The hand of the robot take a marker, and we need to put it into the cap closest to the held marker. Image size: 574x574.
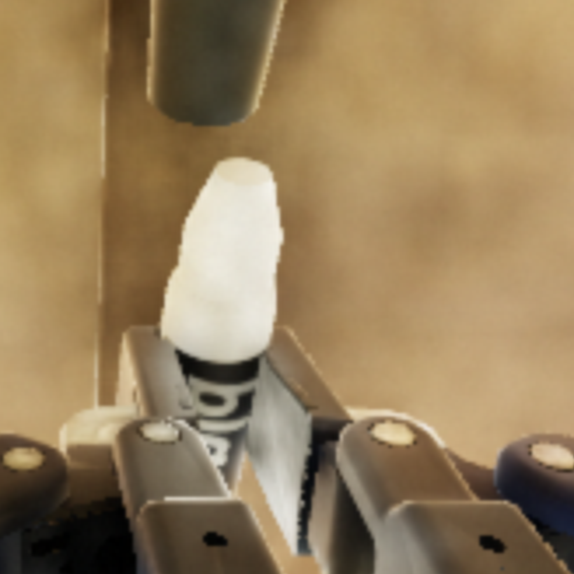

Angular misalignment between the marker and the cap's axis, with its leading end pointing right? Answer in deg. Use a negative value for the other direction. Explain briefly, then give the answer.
Leading end at (243, 171)
30 mm back along its center line: (214, 335)
If it were straight, that would be at (214, 336)
The difference has a component of 0.4 px left
At about 6.3 px/mm, that's 0.4 / 6.3 = 0.1 mm
Its back end leans asin(0.1 / 30) = 0° that way
=> 0
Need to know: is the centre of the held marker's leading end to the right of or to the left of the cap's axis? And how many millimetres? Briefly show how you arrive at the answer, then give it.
Leading end at (243, 171), cap at (202, 101)
Gap along the axis ≈ 8.9 mm
Pushed straight in, it lands at (253, 115)
Its miss has a component of 53.0 px right
Scale that way ≈ 7.27 px/mm
Offset = 53.0 / 7.27 = 7.3 mm
=> 7.3 mm right
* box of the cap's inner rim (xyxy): [150, 79, 254, 124]
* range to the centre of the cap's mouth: 14.4 cm
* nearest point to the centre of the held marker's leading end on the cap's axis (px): (194, 157)
